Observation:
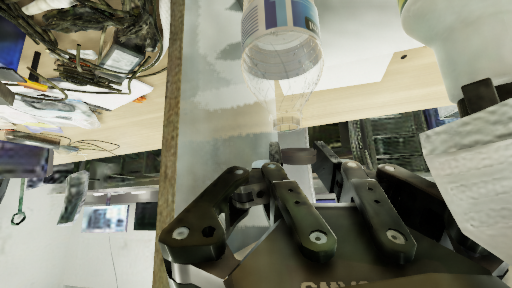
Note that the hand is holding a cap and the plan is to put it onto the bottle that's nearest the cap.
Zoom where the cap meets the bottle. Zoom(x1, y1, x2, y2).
zoom(250, 70, 350, 170)
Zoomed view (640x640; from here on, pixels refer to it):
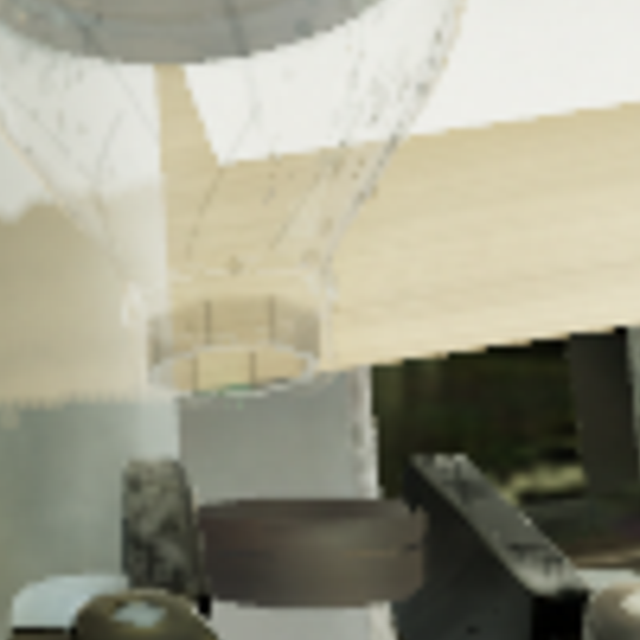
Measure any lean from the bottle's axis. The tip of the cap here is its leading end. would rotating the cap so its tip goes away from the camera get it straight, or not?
yes
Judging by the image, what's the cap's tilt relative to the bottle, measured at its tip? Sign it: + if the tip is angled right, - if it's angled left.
3.9°
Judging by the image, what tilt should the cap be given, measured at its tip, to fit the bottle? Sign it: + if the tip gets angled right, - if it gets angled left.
-3.9°
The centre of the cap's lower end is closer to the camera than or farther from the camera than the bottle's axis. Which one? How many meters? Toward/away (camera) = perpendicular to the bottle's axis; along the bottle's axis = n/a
Unclear from this view: probably between 0.007 m closer and 0.004 m farther. I'd look again from closer, or from another side.
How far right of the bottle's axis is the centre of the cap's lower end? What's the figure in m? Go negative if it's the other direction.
0.007
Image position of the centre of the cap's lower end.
(304, 508)
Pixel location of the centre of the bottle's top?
(233, 372)
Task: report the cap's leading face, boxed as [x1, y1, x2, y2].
[188, 496, 424, 522]
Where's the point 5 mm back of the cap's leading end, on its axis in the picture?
(304, 552)
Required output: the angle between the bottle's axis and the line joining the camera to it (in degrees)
71.9°
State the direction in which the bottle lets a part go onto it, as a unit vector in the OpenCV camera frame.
[-0.04, -0.97, 0.25]
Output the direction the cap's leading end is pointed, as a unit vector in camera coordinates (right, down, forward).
[-0.03, -1.00, -0.08]
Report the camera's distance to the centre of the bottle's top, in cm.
17.1 cm
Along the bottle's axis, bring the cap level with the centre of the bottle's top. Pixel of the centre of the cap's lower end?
(291, 362)
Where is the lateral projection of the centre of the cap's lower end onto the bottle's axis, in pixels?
(244, 516)
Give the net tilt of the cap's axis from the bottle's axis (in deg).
19.4°
